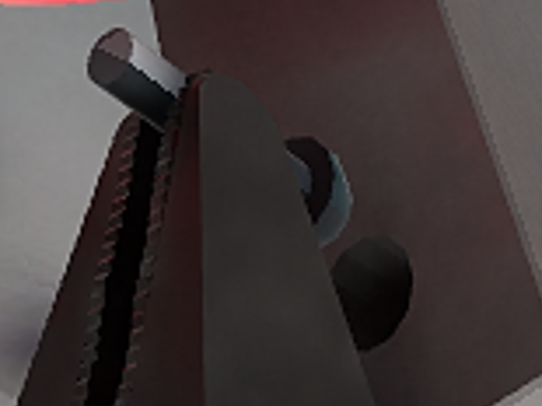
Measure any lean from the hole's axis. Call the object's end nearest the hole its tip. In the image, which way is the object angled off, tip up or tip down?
Tip down
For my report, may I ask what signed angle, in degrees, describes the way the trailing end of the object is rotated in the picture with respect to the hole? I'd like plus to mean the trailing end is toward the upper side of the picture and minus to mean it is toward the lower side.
+4°
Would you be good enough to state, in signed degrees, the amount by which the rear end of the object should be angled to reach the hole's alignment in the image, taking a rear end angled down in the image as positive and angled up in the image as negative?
+4°
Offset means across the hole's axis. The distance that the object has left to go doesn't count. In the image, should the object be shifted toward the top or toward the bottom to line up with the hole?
Toward the bottom
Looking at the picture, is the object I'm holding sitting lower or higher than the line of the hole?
higher
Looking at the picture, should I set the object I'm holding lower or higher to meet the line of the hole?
lower
